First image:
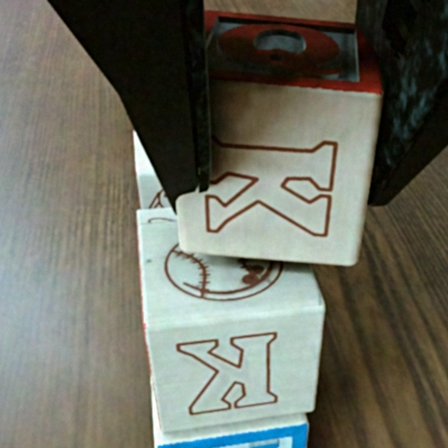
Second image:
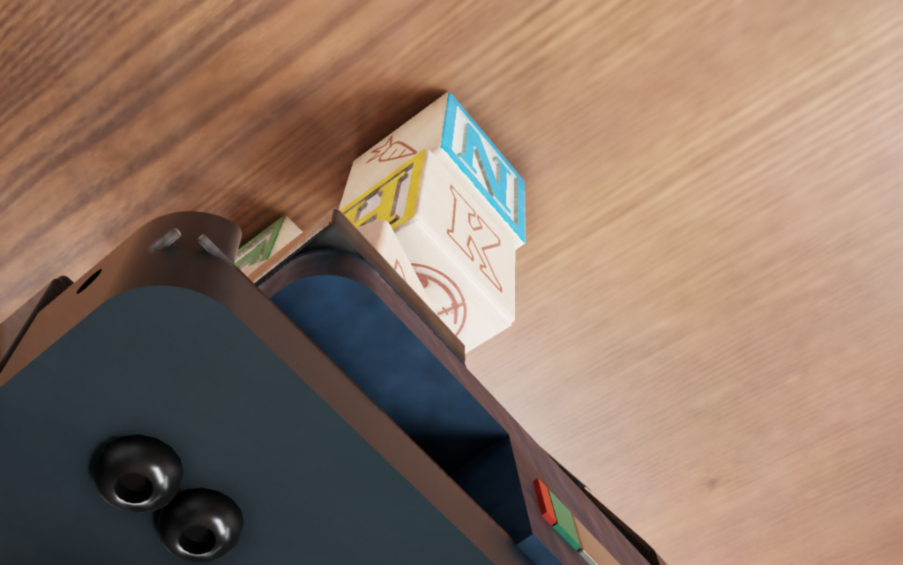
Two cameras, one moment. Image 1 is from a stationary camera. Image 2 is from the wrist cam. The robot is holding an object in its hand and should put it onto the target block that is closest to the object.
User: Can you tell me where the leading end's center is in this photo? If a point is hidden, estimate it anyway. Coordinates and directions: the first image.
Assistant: (275, 212)
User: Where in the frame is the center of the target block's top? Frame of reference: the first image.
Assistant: (225, 259)
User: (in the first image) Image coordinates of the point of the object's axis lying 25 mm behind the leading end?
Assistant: (281, 76)
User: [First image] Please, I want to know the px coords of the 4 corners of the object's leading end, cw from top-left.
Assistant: (206, 166), (354, 178), (358, 268), (178, 254)
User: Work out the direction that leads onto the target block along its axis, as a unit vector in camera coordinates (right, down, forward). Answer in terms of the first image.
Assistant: [-0.07, 0.74, 0.67]
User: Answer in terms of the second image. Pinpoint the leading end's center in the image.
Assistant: (349, 306)
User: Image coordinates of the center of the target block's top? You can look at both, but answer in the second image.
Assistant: (407, 310)
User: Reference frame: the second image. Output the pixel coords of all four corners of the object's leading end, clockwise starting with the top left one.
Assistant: (240, 267), (386, 215), (454, 344), (316, 387)
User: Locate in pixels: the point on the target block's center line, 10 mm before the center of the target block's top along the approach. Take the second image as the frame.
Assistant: (402, 341)
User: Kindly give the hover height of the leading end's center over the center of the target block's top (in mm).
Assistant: 5.8 mm
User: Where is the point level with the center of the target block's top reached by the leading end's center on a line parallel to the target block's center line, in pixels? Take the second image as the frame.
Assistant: (353, 289)
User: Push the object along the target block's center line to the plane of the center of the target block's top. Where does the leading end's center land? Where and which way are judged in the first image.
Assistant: (274, 238)
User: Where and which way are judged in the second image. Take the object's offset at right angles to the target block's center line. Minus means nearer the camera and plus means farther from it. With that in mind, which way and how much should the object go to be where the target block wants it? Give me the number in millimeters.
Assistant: +2.3 mm
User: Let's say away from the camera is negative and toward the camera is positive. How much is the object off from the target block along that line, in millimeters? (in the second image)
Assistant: +2.3 mm
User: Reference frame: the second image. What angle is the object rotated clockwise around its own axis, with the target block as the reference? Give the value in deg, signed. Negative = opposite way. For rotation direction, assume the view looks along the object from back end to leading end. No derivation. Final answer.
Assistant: +15
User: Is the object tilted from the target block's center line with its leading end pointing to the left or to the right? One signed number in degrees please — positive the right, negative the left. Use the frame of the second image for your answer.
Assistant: +1
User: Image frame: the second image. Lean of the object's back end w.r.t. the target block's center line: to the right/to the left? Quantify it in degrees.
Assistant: left, 1 degree
